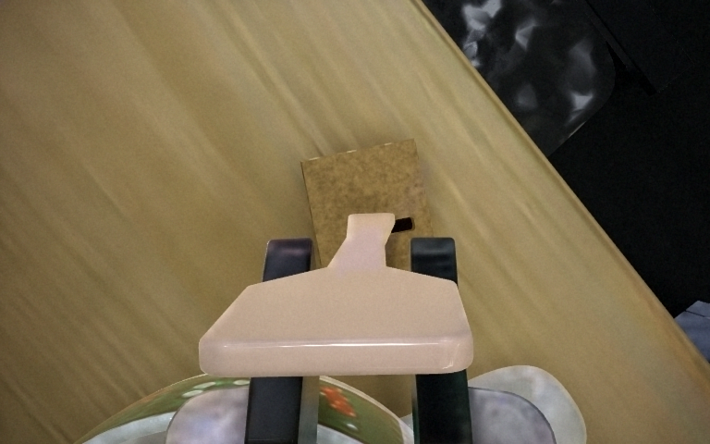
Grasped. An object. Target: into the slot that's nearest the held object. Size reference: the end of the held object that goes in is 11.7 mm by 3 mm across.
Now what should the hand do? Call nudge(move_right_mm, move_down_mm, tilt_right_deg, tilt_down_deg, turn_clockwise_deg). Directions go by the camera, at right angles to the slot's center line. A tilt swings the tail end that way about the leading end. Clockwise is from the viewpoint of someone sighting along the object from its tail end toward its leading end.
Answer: nudge(5.1, 2.3, 1, -4, -10)

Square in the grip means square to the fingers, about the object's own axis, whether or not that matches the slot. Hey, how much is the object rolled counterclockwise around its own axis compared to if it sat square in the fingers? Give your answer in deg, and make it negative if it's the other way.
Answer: 1

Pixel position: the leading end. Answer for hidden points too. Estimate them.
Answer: [371, 219]

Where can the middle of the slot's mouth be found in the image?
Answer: [391, 227]

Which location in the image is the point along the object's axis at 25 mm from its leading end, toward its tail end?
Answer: [369, 227]

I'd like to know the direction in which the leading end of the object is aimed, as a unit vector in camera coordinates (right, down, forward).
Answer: [0.04, -0.08, 1.00]

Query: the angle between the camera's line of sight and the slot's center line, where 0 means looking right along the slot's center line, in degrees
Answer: 1

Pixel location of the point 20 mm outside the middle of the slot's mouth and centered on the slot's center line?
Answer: [392, 229]

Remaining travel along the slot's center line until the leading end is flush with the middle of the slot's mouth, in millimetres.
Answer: Hard to tell when looking along the axis: roughly 0 to 23 mm. A side view would settle it.

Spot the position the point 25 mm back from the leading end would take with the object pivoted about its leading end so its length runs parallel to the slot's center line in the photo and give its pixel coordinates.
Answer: [370, 219]

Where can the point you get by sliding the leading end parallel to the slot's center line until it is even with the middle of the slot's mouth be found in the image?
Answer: [371, 218]
